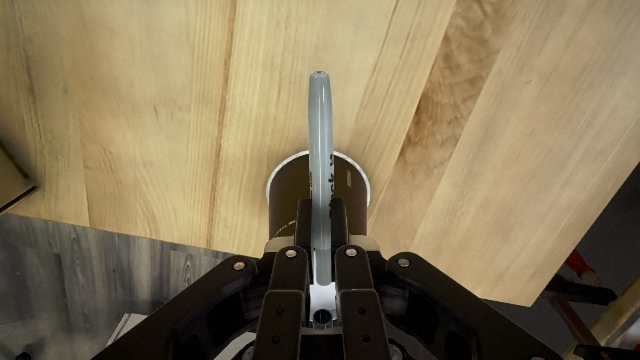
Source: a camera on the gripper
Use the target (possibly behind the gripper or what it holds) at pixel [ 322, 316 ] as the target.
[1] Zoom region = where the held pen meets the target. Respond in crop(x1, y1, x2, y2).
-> crop(270, 190, 420, 340)
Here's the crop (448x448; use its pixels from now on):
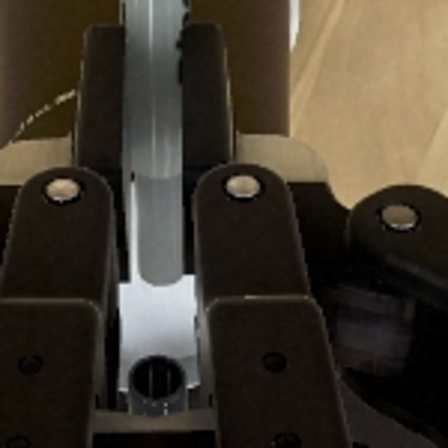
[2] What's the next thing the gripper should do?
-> Move the held pen 1.8 mm left and 4.3 mm farther from the camera. Then slide it straight in.
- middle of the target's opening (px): [156, 378]
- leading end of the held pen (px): [161, 268]
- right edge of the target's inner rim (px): [182, 377]
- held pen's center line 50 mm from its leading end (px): [156, 44]
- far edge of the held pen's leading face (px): [160, 250]
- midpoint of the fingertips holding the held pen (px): [156, 75]
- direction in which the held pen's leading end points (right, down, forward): [0.02, 0.87, 0.49]
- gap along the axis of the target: 35.2 mm
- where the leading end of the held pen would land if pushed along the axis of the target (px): [166, 395]
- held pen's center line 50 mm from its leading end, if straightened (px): [153, 44]
